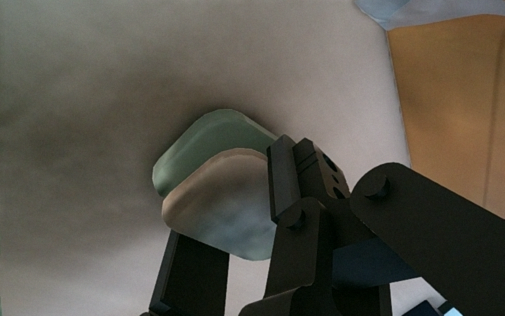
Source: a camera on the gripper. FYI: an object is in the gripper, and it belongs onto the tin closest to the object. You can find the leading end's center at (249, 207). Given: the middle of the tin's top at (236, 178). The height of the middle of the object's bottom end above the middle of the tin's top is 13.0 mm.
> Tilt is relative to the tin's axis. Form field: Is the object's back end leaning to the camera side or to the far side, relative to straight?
The back end leans 5° to the camera side.
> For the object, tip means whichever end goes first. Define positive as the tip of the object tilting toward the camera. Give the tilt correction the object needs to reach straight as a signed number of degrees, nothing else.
5
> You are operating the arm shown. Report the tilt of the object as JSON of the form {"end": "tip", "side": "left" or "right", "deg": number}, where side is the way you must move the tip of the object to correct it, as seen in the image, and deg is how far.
{"end": "tip", "side": "left", "deg": 9}
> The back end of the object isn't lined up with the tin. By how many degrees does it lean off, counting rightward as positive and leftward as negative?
-9°
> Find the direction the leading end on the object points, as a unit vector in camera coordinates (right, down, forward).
[-0.19, -0.67, 0.72]
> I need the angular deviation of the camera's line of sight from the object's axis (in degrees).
51°
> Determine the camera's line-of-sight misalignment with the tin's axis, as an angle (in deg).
51°
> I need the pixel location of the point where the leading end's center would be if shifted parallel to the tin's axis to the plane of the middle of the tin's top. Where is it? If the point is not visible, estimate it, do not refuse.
(237, 180)
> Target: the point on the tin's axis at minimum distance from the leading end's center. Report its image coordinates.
(249, 206)
